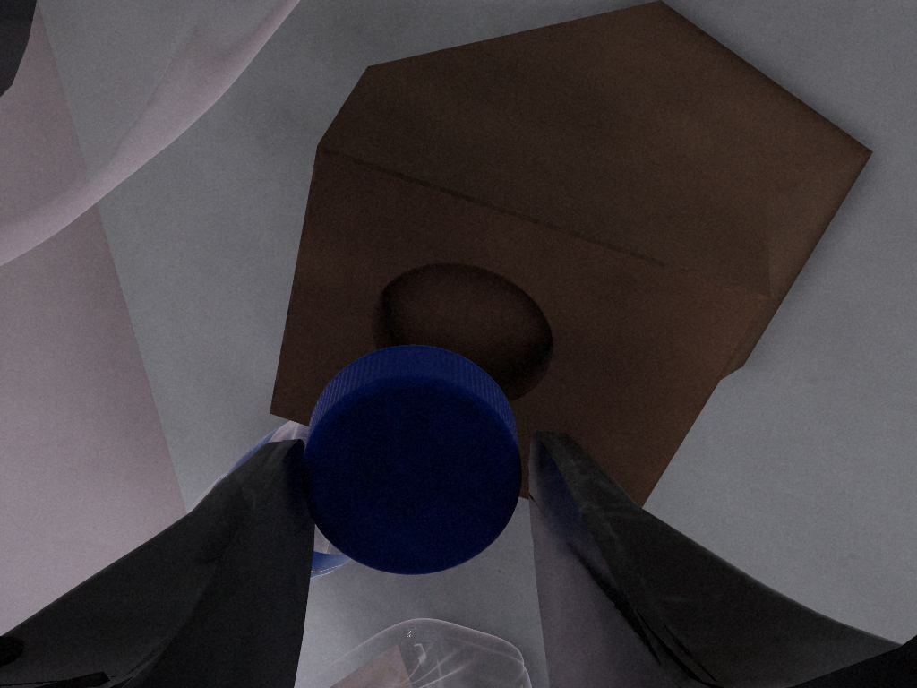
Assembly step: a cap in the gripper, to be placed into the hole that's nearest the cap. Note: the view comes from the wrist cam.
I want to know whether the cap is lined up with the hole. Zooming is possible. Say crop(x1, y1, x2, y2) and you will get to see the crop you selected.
crop(240, 140, 770, 670)
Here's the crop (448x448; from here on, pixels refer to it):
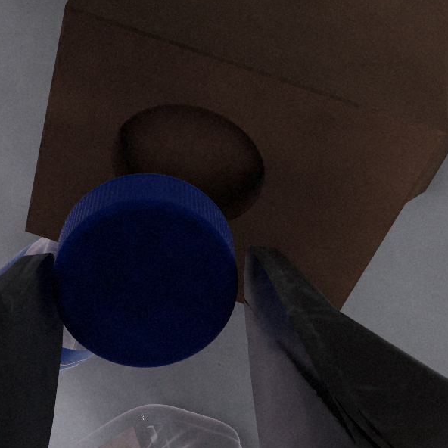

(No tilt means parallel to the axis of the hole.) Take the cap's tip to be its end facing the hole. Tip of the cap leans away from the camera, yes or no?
Yes

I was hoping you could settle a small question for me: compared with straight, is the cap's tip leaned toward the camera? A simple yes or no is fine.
No

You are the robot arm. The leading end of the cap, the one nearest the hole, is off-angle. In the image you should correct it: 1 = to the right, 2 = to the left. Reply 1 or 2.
1

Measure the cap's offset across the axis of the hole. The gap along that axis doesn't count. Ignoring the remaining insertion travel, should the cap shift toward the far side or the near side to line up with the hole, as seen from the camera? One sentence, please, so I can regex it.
It should shift toward the far side.

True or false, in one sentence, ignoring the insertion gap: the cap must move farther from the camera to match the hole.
True, it must move farther from the camera.

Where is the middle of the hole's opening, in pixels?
(186, 168)

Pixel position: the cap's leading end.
(146, 255)

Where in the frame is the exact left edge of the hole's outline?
(112, 144)

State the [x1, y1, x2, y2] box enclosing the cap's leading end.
[57, 172, 234, 333]

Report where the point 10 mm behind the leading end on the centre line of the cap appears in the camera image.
(145, 281)

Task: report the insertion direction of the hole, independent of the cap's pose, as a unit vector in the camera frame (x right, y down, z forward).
[0.20, -0.63, 0.75]

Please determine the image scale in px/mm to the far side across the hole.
3.6

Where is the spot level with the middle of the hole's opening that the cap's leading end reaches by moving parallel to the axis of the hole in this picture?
(186, 136)

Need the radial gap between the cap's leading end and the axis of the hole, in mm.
8
